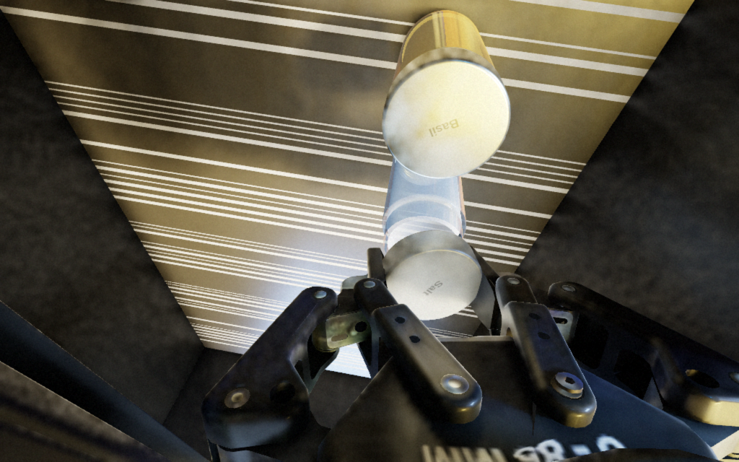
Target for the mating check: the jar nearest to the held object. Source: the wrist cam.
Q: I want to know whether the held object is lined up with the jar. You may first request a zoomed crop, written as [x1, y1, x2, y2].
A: [340, 160, 520, 340]
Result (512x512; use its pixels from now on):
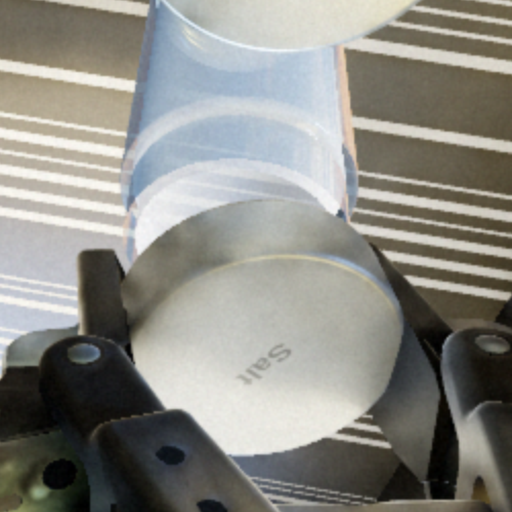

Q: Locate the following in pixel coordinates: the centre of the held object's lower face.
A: (247, 307)

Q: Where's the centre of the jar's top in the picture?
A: (236, 200)

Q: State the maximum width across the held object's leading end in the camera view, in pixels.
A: 269 px

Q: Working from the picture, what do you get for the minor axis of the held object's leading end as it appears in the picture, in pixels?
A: 197 px

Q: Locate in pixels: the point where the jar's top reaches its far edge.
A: (234, 277)

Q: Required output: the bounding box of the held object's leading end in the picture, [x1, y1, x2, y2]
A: [115, 197, 381, 399]

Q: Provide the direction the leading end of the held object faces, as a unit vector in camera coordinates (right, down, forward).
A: [-0.04, -0.57, 0.82]

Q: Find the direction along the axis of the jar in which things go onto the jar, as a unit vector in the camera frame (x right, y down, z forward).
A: [0.14, -0.68, 0.72]

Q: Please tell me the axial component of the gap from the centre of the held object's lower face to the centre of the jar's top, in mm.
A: 22.7 mm

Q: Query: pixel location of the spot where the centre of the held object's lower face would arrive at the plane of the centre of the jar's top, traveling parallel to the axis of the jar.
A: (249, 212)

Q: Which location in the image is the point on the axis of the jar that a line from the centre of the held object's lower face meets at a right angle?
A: (233, 294)

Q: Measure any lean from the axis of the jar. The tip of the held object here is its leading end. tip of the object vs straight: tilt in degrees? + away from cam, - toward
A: +8°

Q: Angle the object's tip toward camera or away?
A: toward

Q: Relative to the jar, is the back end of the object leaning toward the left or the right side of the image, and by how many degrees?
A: Toward the right side, 11 degrees

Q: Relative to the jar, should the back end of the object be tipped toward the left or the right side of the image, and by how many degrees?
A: Toward the left side, 11 degrees

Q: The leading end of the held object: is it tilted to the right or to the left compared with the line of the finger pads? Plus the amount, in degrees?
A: 0°

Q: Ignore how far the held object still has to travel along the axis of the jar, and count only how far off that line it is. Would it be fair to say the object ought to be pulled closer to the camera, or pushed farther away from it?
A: pulled
